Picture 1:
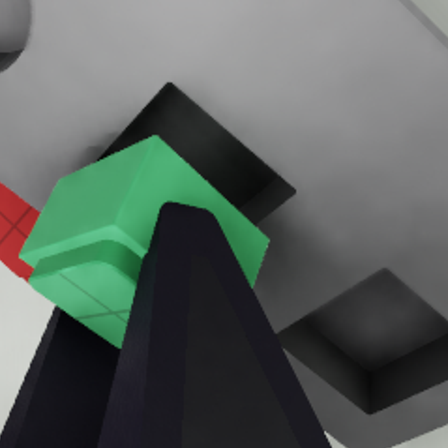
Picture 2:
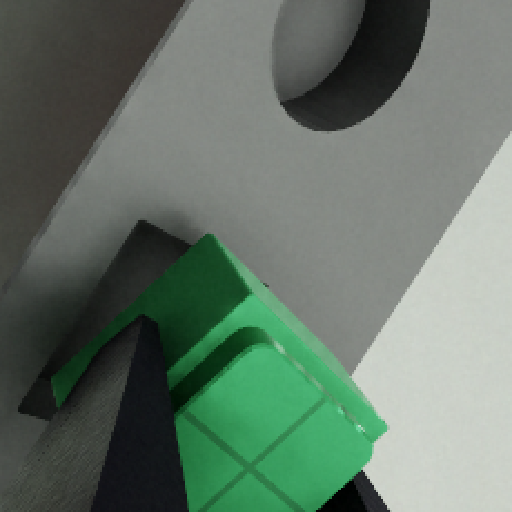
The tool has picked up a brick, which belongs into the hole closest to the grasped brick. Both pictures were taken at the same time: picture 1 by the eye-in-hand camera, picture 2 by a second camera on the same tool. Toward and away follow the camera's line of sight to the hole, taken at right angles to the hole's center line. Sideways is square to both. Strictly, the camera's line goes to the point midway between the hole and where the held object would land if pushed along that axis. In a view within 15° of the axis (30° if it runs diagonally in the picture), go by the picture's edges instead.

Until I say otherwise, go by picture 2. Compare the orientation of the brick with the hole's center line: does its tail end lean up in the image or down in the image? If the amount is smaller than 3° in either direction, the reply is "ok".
Down
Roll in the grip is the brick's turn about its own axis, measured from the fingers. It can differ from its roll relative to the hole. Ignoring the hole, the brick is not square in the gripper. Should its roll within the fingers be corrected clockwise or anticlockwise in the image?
Anticlockwise
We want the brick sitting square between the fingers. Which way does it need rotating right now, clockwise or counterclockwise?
It needs rotating counterclockwise, by 10°.
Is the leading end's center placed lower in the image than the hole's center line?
No
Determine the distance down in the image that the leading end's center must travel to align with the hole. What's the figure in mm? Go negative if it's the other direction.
2.3
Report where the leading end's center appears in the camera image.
(198, 367)
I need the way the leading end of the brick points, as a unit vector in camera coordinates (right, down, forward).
[-0.25, -0.33, 0.91]
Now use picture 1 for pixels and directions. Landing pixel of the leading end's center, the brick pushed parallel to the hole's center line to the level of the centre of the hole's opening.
(172, 180)
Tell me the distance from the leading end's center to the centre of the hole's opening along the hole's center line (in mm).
10.4
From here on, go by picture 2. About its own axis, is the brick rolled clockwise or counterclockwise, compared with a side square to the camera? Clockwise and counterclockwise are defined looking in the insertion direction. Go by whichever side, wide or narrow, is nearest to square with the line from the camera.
Counterclockwise
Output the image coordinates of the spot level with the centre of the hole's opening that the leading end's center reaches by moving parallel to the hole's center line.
(160, 331)
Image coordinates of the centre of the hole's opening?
(152, 344)
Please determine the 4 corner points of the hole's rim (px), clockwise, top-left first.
(139, 218), (270, 286), (163, 450), (15, 411)
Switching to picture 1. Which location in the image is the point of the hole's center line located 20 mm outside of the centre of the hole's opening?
(157, 245)
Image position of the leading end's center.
(160, 208)
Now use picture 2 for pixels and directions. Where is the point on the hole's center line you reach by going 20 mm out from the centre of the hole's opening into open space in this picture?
(227, 418)
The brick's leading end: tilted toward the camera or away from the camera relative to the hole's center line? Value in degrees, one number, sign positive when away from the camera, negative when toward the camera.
18
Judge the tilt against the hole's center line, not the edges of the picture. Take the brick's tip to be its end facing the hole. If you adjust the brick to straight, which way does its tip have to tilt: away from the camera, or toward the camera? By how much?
Toward the camera, 18 degrees
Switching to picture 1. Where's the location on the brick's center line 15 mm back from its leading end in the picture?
(132, 271)
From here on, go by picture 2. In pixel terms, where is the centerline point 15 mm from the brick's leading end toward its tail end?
(227, 426)
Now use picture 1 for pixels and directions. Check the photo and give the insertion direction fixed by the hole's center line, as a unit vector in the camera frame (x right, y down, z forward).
[0.27, -0.60, 0.75]
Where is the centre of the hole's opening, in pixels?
(181, 187)
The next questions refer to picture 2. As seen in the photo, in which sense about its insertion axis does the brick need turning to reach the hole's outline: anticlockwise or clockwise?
anticlockwise
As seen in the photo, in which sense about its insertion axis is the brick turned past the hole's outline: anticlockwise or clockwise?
clockwise
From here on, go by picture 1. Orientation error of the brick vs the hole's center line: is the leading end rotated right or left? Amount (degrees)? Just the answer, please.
0°
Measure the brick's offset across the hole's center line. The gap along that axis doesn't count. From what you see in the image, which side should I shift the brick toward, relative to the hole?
The right
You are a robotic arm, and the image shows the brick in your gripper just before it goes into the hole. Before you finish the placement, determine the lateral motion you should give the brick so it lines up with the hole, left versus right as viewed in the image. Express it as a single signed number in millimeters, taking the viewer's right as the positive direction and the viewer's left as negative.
+2.3 mm
